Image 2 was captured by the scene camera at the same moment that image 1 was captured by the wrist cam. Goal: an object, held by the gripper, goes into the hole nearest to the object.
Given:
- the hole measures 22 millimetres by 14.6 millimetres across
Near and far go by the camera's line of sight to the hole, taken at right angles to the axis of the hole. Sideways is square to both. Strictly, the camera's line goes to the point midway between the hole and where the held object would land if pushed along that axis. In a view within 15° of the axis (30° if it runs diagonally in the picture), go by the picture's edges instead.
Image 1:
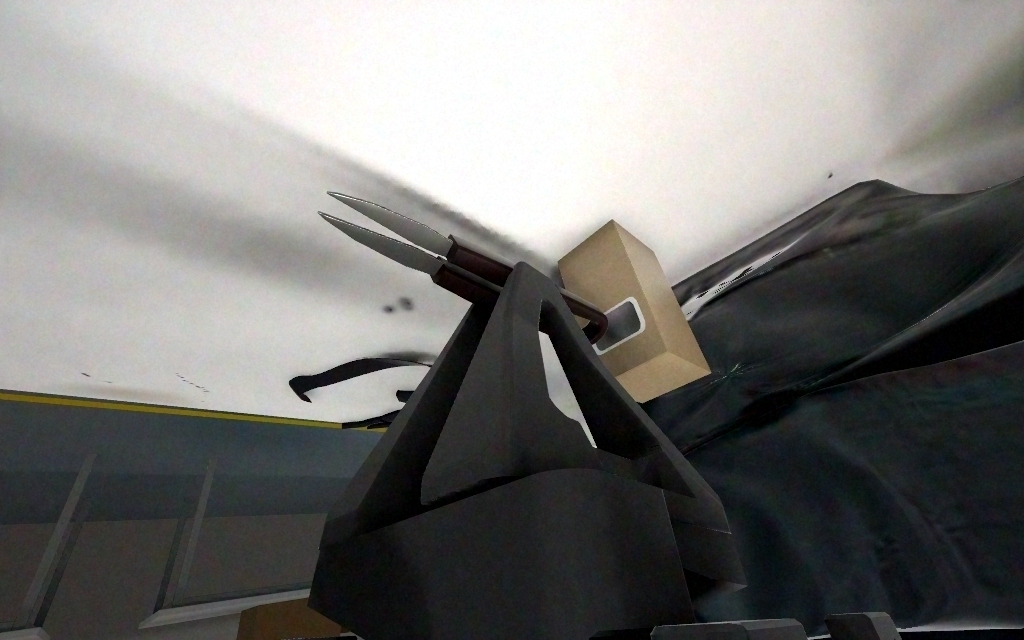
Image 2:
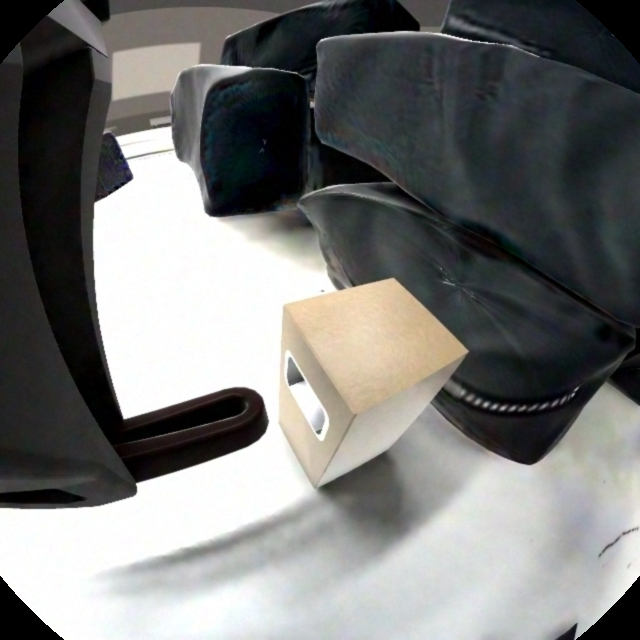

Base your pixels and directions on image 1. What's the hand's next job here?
Turn the object 23° clockwise, as seen from its tail end. Shift the object 4.8 mm toward the top of the picture and 3.5 mm away from the viewer. Then push it straight in.

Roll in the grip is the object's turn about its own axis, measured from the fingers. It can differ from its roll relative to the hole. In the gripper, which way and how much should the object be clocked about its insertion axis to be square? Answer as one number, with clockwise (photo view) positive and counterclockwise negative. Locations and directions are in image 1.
24°
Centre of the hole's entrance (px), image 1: (614,326)
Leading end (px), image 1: (598,331)
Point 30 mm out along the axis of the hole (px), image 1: (569,304)
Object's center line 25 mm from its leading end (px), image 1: (556,312)
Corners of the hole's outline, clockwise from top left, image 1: (589,324), (631,298), (642,328), (598,353)
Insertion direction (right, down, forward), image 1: [0.72, 0.28, 0.63]
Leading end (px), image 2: (265,405)
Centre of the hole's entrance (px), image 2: (303,396)
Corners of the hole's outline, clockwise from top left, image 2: (288,352), (326,415), (319,437), (286,381)
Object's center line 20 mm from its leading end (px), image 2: (190,431)
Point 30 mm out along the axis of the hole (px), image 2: (202,432)
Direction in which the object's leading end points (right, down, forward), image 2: [0.87, -0.27, 0.42]
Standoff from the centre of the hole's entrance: 12.4 mm
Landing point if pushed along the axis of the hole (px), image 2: (308,389)
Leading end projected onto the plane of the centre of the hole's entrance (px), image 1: (615,339)

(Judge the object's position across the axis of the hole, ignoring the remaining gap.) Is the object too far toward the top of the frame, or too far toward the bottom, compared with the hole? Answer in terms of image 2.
Too far toward the top
